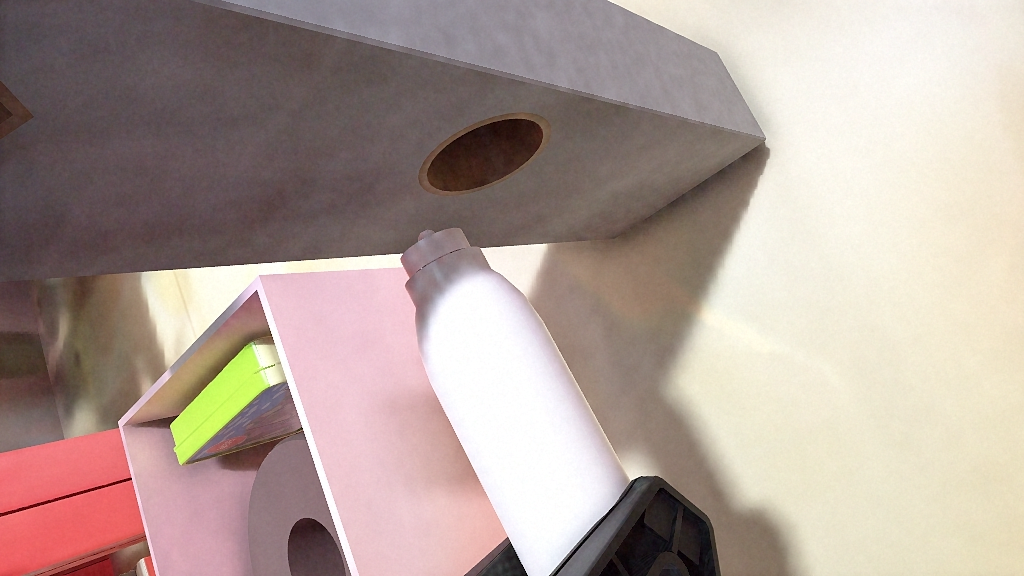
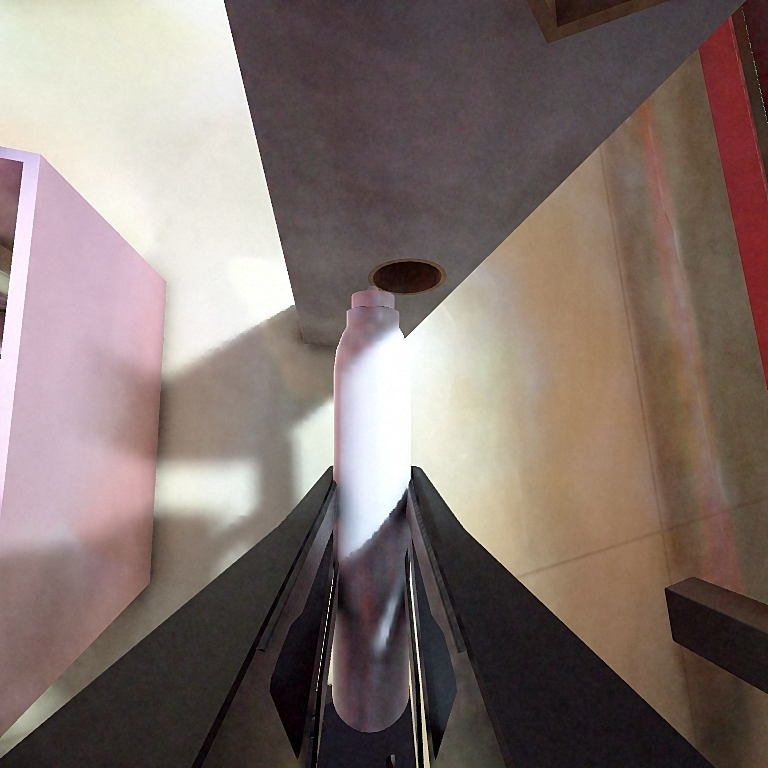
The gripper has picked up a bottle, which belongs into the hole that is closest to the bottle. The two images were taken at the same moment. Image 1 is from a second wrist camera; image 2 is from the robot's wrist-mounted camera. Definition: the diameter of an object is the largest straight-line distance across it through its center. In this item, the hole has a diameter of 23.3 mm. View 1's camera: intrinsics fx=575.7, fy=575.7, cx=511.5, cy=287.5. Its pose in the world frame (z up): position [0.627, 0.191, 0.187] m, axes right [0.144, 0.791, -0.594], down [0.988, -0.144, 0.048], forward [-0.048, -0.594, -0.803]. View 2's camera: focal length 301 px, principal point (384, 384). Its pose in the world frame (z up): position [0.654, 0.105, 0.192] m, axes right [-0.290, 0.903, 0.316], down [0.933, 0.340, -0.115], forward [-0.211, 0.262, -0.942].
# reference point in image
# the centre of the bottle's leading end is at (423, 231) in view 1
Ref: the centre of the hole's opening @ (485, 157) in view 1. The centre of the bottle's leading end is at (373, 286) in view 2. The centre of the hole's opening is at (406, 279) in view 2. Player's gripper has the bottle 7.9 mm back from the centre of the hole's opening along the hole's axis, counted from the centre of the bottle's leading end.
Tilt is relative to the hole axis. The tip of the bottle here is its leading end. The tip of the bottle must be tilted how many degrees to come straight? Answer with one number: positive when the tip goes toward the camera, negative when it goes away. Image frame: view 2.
-7°

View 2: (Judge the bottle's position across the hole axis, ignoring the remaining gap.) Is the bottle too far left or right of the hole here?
left

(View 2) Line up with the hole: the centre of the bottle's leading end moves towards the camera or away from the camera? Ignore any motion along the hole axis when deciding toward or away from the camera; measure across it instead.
Away

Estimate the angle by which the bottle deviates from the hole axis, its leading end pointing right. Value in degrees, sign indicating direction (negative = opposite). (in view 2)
1

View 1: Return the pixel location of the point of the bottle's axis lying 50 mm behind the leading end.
(553, 476)

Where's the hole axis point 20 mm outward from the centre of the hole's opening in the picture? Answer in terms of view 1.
(527, 252)

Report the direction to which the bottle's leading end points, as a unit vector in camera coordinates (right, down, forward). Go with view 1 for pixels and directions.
[-0.47, -0.87, 0.15]

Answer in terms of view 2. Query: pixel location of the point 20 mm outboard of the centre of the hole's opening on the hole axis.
(407, 336)

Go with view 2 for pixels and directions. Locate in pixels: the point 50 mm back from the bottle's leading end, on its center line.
(372, 453)

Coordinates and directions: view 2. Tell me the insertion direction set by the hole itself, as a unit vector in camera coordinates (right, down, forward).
[0.00, -0.99, 0.12]

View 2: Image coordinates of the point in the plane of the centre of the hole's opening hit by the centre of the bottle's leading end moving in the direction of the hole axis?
(373, 261)

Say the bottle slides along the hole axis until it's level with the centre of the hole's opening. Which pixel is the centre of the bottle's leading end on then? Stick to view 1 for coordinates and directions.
(409, 194)

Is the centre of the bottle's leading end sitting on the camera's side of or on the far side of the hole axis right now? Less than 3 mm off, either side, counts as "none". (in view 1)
none

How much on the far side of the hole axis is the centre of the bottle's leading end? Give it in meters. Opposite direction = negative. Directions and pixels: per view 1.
0.0022
